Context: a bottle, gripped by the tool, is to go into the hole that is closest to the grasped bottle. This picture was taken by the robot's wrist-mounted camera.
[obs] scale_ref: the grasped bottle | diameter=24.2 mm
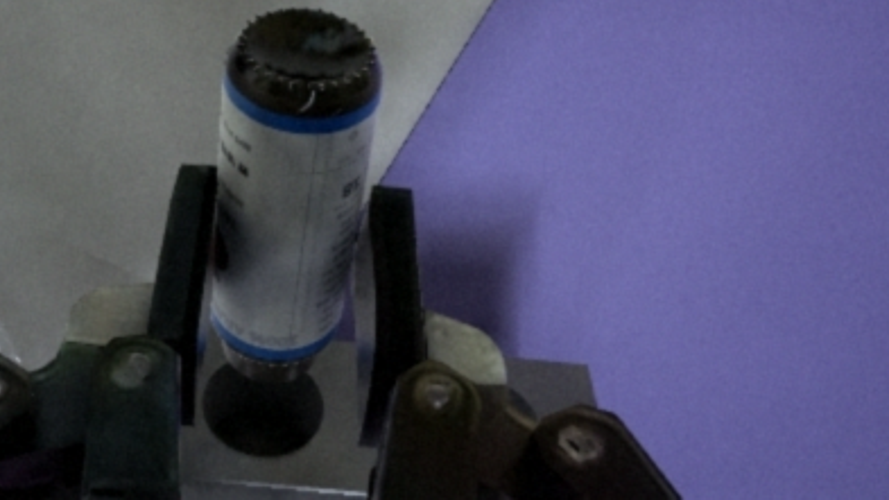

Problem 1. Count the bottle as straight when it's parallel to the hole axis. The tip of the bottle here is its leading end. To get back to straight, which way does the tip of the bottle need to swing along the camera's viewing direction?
Toward the camera
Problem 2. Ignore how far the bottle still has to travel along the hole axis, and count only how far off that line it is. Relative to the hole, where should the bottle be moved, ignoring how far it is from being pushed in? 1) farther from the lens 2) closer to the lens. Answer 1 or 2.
1
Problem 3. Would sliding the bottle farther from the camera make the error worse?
No
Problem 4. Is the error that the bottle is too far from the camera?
No
